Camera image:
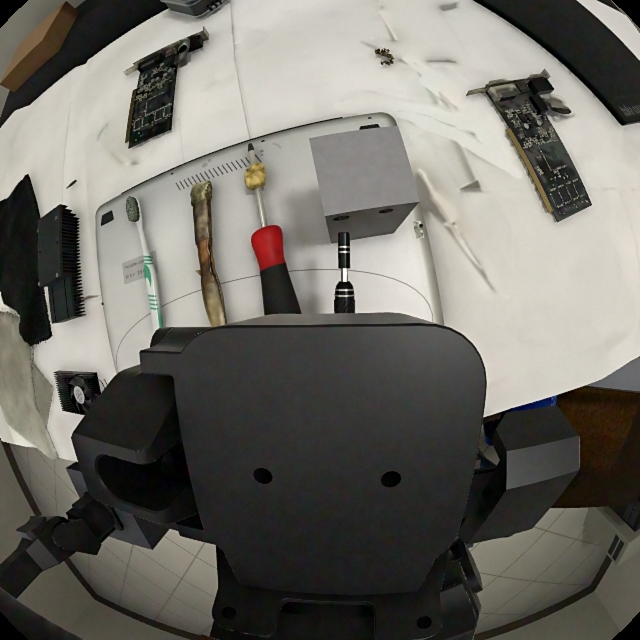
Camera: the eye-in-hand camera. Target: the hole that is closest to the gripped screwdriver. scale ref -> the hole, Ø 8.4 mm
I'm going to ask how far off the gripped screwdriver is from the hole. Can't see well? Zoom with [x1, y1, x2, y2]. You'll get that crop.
[290, 190, 400, 300]
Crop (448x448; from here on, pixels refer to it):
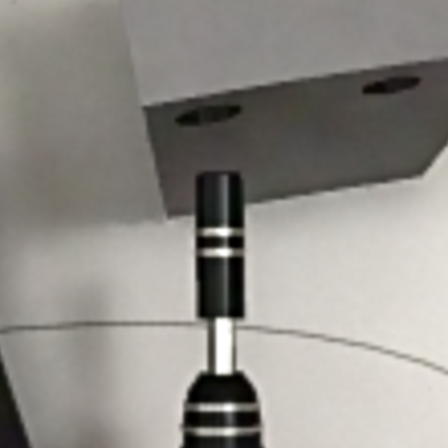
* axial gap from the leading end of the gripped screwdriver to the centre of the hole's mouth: 8 mm
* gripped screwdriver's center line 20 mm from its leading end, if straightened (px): [247, 320]
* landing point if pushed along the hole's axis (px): [208, 119]

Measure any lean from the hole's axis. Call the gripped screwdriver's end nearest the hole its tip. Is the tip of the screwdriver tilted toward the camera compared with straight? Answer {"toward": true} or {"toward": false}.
{"toward": true}

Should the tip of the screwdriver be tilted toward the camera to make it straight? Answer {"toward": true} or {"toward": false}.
{"toward": false}
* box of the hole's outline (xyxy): [177, 105, 239, 124]

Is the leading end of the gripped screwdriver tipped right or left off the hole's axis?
right

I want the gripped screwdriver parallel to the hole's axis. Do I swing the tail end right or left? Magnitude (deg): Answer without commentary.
right, 10°
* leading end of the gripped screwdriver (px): [219, 173]
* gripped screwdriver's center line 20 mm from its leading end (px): [221, 323]
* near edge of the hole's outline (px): [207, 107]

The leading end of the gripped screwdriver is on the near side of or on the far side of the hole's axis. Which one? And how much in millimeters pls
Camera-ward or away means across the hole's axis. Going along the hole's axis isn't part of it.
far side, 2 mm
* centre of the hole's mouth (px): [208, 115]
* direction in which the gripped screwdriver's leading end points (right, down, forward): [-0.02, -0.98, -0.19]
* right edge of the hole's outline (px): [240, 109]
